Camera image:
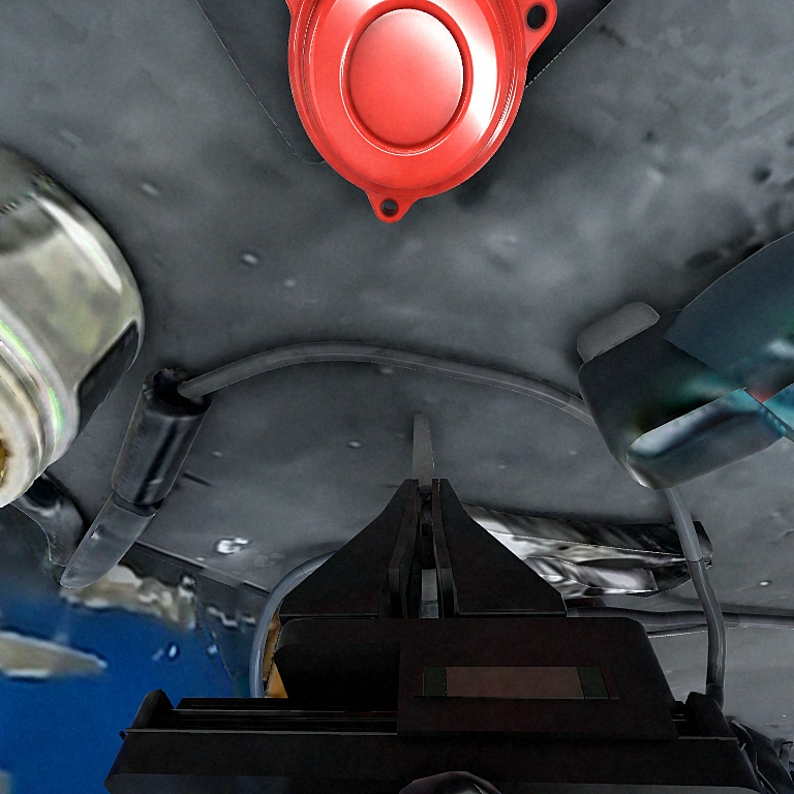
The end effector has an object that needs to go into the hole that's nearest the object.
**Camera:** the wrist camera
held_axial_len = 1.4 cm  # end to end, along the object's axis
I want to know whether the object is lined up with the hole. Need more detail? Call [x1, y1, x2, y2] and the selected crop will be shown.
[380, 460, 490, 570]
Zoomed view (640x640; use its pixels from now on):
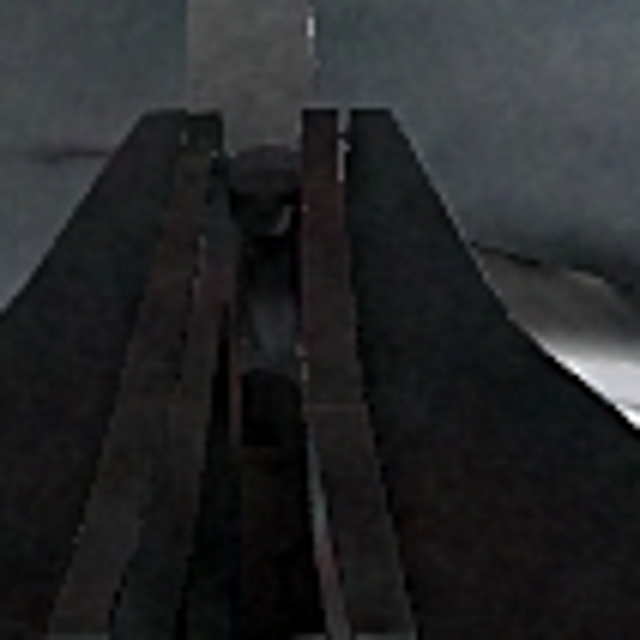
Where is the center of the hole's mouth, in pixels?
[261, 408]
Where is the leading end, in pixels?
[283, 344]
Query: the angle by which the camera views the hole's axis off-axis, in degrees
34.6 degrees
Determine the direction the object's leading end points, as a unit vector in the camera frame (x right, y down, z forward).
[0.10, 0.90, 0.42]
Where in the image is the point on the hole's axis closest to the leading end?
[259, 386]
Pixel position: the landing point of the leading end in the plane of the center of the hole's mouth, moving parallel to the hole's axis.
[285, 366]
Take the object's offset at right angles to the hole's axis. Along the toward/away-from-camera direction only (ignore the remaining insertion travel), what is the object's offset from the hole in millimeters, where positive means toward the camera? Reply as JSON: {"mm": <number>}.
{"mm": -3.0}
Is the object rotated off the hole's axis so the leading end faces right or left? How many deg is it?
0.0 degrees
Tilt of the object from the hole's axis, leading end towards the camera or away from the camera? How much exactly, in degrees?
towards, 14.9 degrees
